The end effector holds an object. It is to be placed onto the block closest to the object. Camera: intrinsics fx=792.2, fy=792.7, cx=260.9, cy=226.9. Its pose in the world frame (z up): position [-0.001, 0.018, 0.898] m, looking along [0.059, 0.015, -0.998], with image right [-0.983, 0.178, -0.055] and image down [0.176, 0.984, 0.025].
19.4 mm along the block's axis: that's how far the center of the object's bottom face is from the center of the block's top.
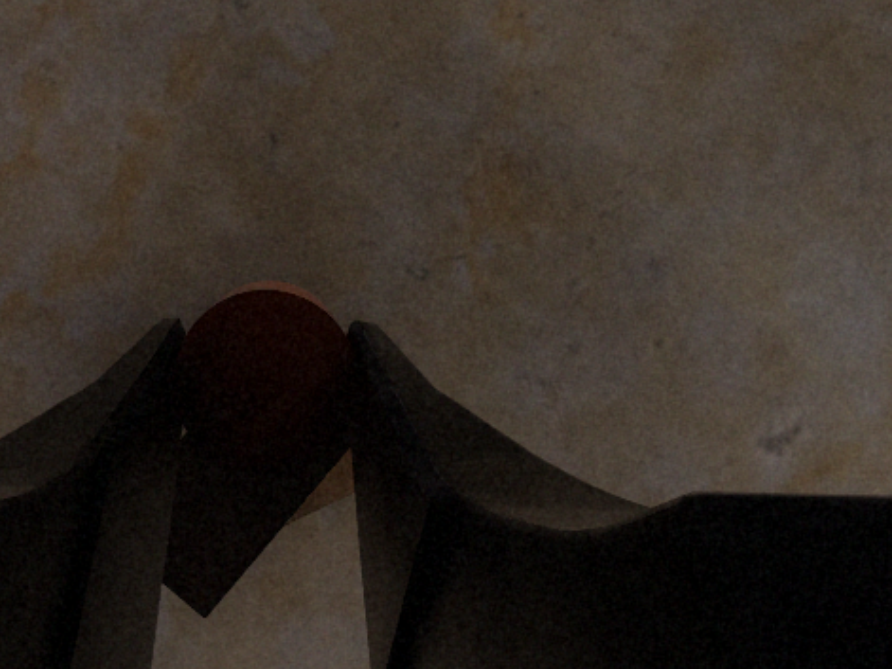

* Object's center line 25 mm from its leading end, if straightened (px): (262, 384)
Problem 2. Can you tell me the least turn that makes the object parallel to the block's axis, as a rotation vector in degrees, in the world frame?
[-2, 2, 0]
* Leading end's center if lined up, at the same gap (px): (230, 508)
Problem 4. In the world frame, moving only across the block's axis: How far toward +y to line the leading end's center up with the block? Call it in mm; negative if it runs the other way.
28.5
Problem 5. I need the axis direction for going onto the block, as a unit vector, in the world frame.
[0.00, 0.00, -1.00]
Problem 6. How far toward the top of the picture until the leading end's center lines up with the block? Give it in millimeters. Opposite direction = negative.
-30.3
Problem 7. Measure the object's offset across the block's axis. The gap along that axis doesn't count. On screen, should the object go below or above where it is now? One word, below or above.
below
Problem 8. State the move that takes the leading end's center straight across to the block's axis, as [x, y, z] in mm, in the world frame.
[13.0, 28.5, 0.0]
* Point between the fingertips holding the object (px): (268, 316)
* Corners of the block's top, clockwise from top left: (272, 327), (378, 416), (204, 621), (101, 533)
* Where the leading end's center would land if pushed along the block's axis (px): (273, 339)
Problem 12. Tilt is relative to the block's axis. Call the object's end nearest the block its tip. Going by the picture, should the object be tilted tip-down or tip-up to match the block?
tip-up
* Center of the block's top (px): (238, 475)
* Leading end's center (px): (269, 356)
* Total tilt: 3°
